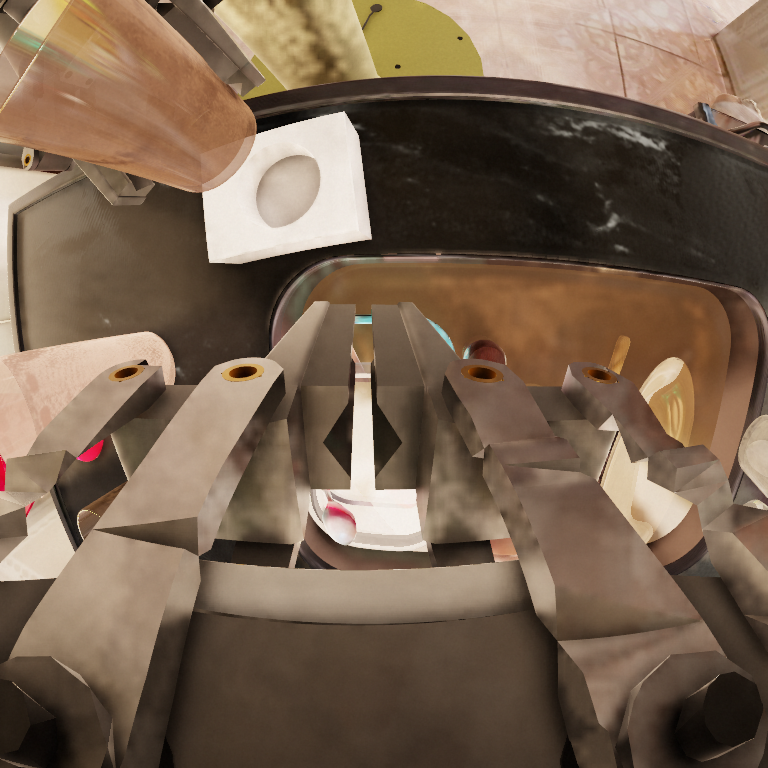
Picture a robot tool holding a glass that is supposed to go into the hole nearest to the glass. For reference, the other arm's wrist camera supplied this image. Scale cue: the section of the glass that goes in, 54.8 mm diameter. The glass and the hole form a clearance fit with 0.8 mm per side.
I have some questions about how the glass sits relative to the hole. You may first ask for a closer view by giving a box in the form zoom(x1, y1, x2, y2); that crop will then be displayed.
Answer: zoom(0, 0, 410, 410)
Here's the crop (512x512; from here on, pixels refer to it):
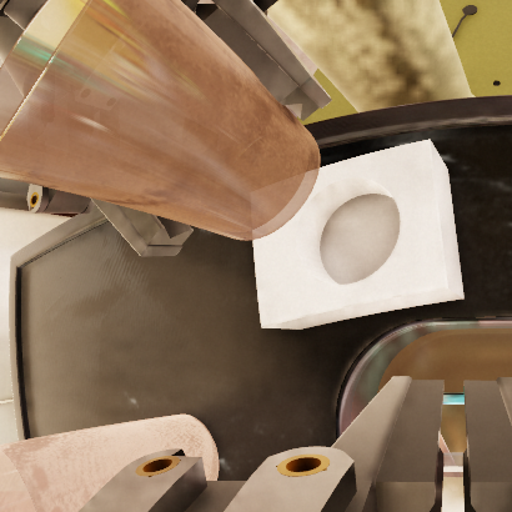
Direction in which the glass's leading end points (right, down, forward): [0.22, -0.13, 0.97]
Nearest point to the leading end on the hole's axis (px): [286, 198]
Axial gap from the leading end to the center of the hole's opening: 58.0 mm
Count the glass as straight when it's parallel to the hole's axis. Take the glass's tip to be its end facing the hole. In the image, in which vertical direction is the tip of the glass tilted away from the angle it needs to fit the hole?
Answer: Down
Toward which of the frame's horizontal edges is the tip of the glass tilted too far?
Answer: Toward the bottom edge
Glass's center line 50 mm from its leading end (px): [180, 130]
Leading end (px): [267, 183]
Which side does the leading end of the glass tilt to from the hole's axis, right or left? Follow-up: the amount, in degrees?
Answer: Right, 5 degrees
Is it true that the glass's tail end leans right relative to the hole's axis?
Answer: No
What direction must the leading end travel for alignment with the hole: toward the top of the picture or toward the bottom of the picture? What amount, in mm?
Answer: Down, 8.9 mm
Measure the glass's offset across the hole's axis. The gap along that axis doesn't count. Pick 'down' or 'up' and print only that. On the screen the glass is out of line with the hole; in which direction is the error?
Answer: up
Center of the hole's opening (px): [345, 229]
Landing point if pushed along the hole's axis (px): [328, 215]
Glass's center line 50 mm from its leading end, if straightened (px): [186, 143]
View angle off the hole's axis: 28 degrees
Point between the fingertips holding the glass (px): [237, 179]
